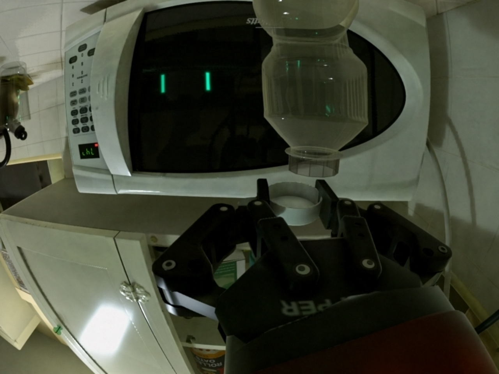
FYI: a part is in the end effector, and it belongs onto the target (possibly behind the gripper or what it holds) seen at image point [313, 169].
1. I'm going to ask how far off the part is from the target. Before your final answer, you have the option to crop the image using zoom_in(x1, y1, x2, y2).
zoom_in(210, 90, 370, 250)
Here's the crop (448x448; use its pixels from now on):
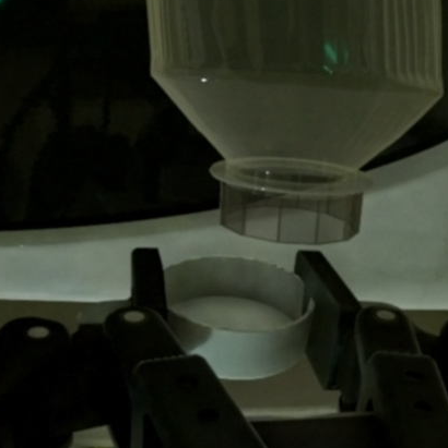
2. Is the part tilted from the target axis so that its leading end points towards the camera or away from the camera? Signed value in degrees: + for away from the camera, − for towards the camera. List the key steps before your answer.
Leading end at x=235, y=289
10 mm back along its center line: x=231, y=323
If it were straight, that would be at x=232, y=325
The difference has a component of 1.7 px away from the camera
At about 1.63 px/mm, that's 1.7 / 1.63 = 1.0 mm
Its back end leans asin(1.0 / 10) = 6° that way, so its leading end points towards the camera
Answer: -6
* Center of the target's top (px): x=288, y=223
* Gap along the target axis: 17.2 mm
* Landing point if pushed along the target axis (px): x=239, y=222
